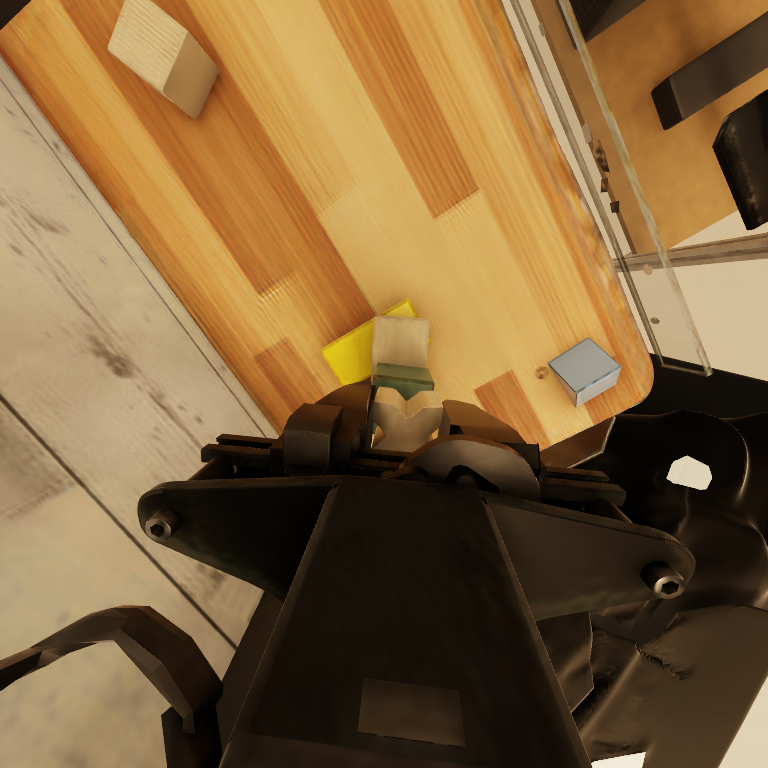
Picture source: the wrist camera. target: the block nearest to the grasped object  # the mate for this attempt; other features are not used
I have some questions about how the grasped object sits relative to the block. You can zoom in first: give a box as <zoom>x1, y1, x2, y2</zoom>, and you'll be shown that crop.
<zoom>330, 300, 480, 450</zoom>
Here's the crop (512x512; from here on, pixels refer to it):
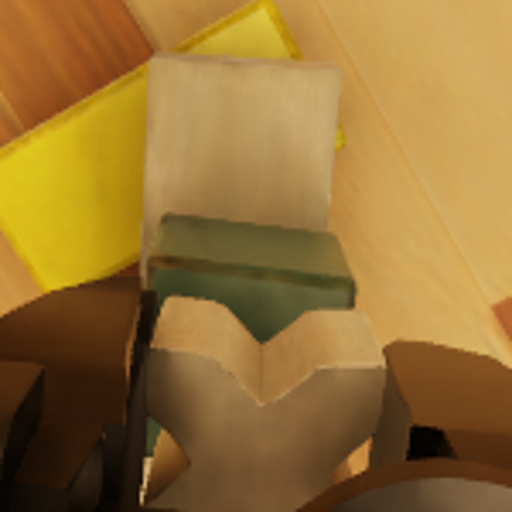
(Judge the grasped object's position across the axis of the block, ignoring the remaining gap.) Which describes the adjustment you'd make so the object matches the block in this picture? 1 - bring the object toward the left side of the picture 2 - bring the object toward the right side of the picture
1
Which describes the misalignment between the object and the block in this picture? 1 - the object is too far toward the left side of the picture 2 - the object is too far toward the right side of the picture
2
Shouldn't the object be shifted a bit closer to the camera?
No
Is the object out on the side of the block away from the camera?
No
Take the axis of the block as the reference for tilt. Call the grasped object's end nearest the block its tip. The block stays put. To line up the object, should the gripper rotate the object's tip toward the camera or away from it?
Rotate the tip 4° toward the camera.
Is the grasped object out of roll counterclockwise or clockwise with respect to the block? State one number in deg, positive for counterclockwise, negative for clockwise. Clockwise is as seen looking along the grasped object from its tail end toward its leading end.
2
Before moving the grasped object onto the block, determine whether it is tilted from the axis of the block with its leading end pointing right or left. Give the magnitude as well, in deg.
0 degrees
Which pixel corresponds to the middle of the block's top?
[238, 372]
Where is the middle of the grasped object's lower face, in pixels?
[256, 398]
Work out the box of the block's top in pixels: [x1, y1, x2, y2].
[123, 254, 360, 484]
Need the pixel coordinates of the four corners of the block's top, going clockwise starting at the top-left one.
[146, 254], [360, 281], [326, 484], [123, 457]
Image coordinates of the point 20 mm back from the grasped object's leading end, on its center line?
[256, 455]
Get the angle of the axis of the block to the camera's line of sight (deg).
20 degrees
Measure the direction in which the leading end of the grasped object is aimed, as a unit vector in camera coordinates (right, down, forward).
[0.06, -0.21, 0.98]
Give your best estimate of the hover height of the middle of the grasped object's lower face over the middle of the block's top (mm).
15.3 mm
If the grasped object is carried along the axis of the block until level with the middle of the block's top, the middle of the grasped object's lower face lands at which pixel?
[255, 357]
